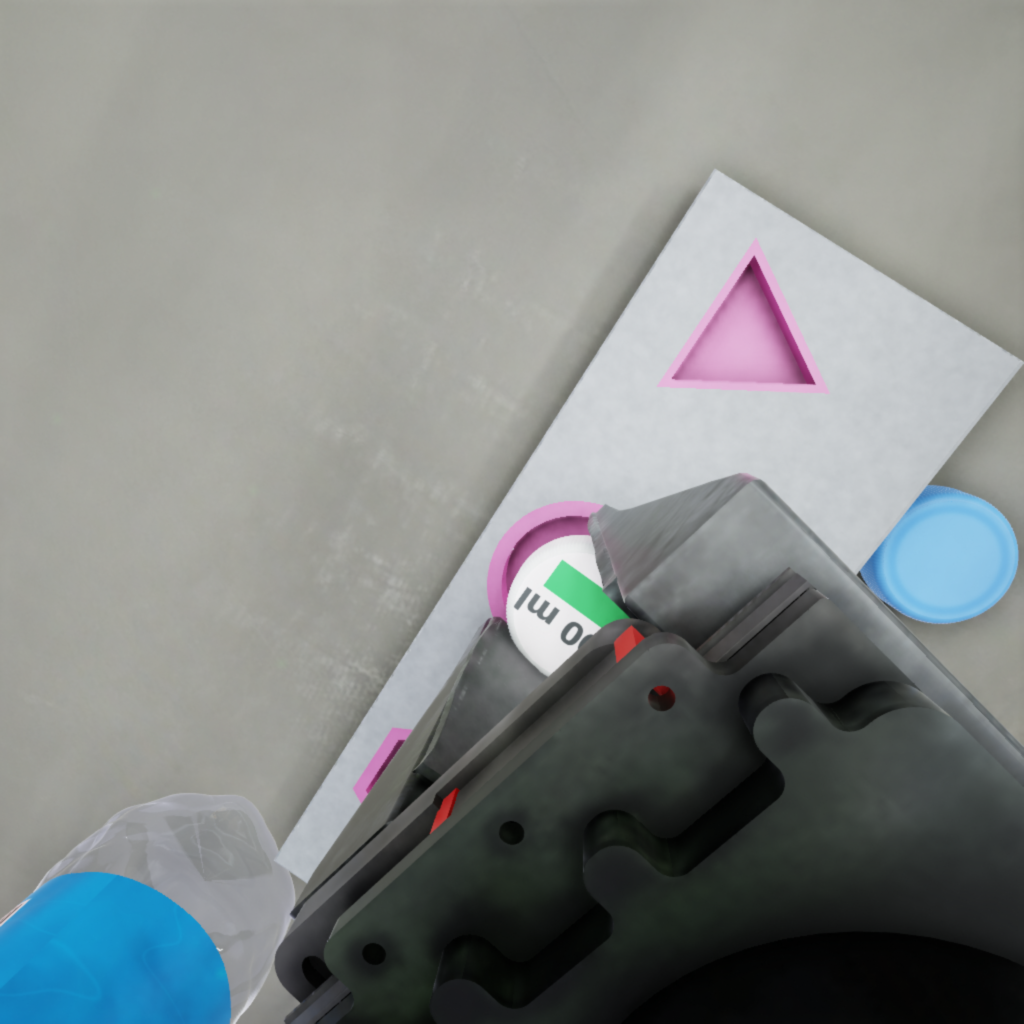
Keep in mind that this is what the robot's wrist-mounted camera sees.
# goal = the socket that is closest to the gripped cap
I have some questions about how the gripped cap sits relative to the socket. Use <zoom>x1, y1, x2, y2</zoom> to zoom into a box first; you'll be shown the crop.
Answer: <zoom>460, 440, 750, 730</zoom>
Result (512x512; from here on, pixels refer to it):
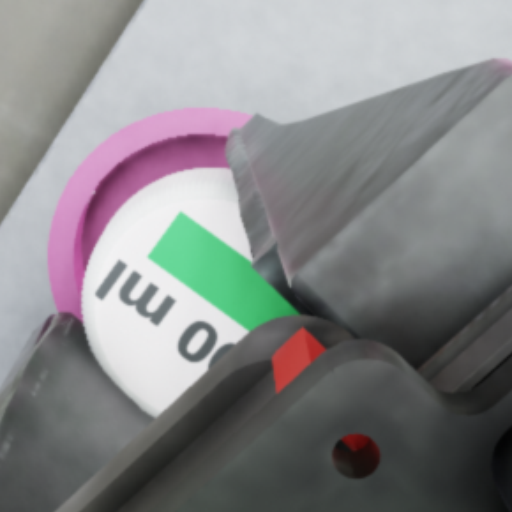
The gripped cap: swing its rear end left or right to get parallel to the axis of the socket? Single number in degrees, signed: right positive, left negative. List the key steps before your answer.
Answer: Leading end at (213, 289)
10 mm back along its center line: (208, 307)
If it were straight, that would be at (208, 312)
The difference has a component of 1.3 px left
At about 8.05 px/mm, that's 1.3 / 8.05 = 0.2 mm
Its rear end leans asin(0.2 / 10) = 1° that way, so its leading end points right
Answer: 1
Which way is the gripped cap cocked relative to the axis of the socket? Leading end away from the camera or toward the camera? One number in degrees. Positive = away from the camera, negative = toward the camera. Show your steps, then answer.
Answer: If it were straight, the gripped cap would be seen about 17° from end-on
It's seen about 13° from end-on
Its rear end leans 17 - 13 = 4° toward the camera, so its leading end points away from the camera
Answer: 4
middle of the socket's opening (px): (203, 264)
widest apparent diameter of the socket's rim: 265 px
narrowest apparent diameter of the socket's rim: 252 px
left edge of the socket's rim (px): (75, 235)
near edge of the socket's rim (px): (230, 137)
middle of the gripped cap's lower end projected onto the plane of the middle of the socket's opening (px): (217, 266)
